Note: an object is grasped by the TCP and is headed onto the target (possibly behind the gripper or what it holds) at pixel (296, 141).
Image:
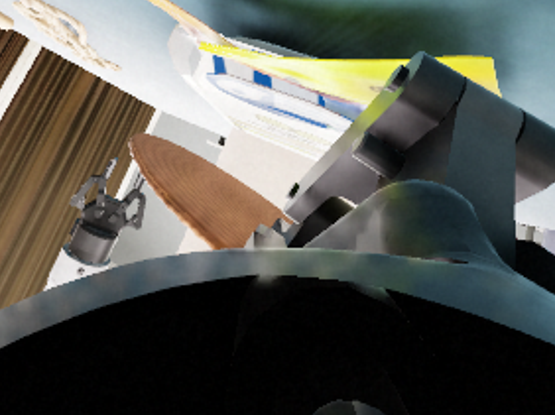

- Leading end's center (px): [265, 220]
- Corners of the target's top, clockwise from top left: [166, 66], [467, 179], [361, 179], [231, 127]
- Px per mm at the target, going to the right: 1.9
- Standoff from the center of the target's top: 44.2 mm
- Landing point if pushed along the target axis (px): [294, 139]
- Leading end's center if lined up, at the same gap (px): [268, 220]
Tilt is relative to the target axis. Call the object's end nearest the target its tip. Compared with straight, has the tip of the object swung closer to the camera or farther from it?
closer
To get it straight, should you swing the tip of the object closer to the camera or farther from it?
farther
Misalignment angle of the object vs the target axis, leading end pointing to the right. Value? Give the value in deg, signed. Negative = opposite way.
12
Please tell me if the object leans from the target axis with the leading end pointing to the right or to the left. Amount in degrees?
Right, 12°
